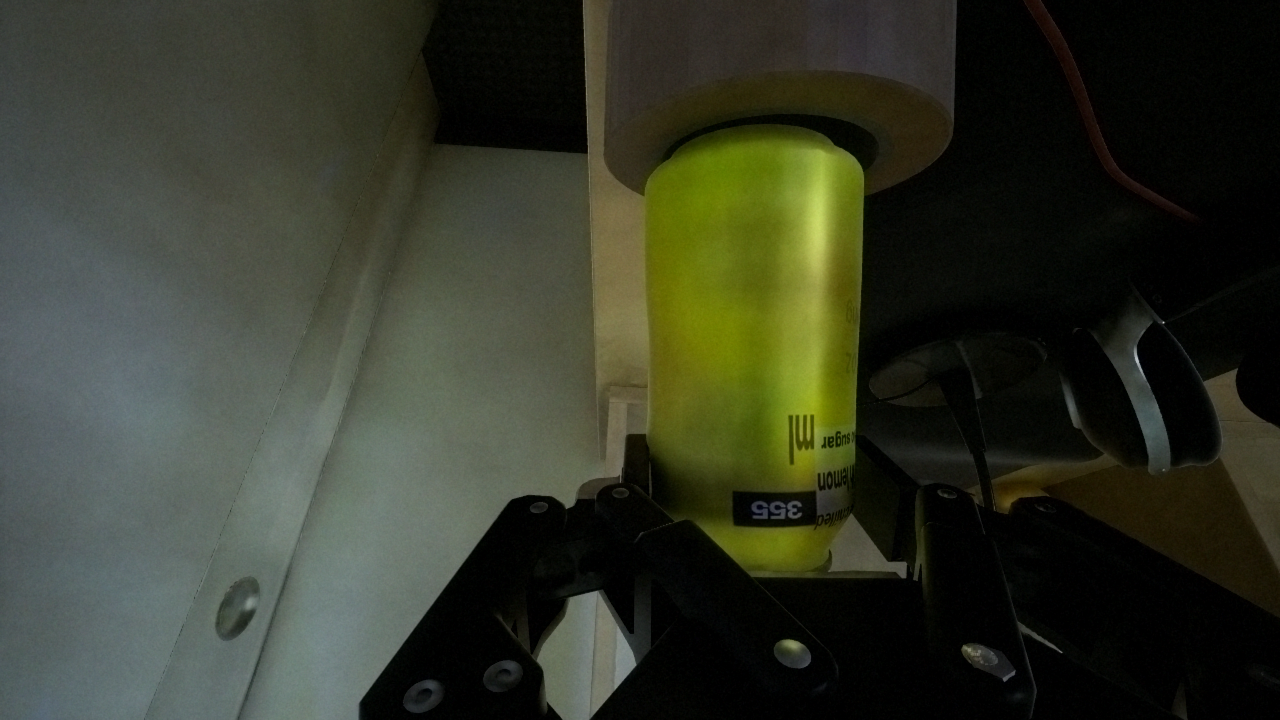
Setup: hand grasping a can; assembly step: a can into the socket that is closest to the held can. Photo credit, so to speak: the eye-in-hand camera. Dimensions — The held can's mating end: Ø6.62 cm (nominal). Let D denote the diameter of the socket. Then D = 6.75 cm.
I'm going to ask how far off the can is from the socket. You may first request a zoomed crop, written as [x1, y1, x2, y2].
[390, 0, 1060, 670]
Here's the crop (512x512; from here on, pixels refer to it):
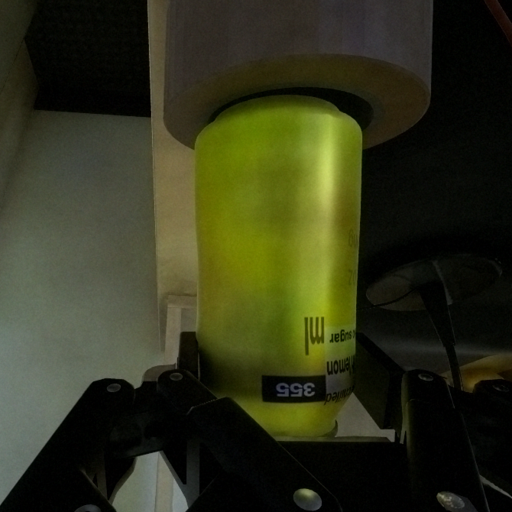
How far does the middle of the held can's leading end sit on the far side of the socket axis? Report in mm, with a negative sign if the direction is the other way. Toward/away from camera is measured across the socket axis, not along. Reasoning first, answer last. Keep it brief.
Leading end at [275, 122], socket at [286, 126]
Gap along the axis ≈ 0.1 mm
Pushed straight in, it lands at [275, 121]
Its miss has a component of 5.3 px nearer to the camera
Scale that way ≈ 0.95 px/mm
Offset = 5.3 / 0.95 = 5.6 mm
So: -5.6
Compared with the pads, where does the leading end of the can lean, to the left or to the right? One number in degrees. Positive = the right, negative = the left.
1
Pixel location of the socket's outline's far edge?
[284, 152]
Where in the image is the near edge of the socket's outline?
[288, 87]
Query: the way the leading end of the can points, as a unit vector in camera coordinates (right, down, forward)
[0.02, -1.00, -0.01]
